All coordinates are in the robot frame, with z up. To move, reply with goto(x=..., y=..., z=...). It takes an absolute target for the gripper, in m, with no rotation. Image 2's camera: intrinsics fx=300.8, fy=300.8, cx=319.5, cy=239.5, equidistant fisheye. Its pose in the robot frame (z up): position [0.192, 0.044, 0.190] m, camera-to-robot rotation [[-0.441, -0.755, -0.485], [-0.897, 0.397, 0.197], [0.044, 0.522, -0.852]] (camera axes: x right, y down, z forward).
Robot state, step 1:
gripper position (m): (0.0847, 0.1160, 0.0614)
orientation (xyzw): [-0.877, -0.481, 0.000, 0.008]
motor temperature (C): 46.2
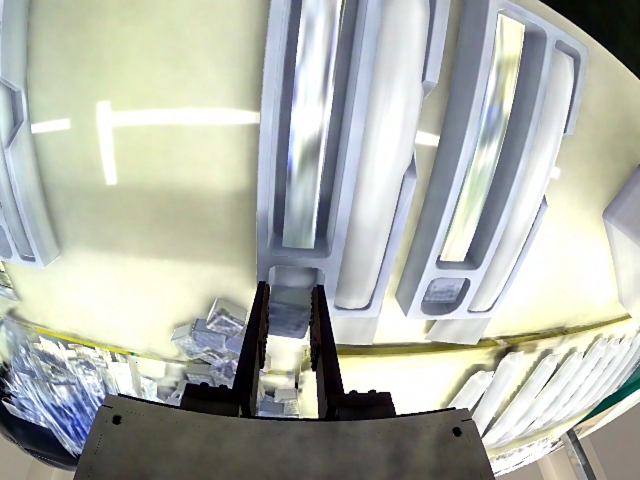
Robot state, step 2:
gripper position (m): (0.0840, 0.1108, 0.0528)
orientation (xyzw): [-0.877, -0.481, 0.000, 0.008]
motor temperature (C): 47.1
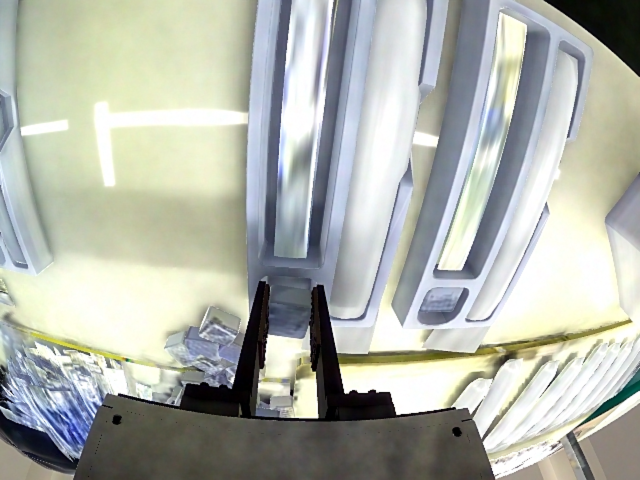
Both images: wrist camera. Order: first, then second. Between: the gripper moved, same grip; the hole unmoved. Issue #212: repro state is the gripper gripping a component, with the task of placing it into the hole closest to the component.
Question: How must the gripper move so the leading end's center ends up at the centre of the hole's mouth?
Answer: goto(x=0.0842, y=0.1113, z=0.0483)

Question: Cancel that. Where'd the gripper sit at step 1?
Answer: (0.0847, 0.1160, 0.0614)

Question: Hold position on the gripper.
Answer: goto(x=0.0840, y=0.1108, z=0.0528)
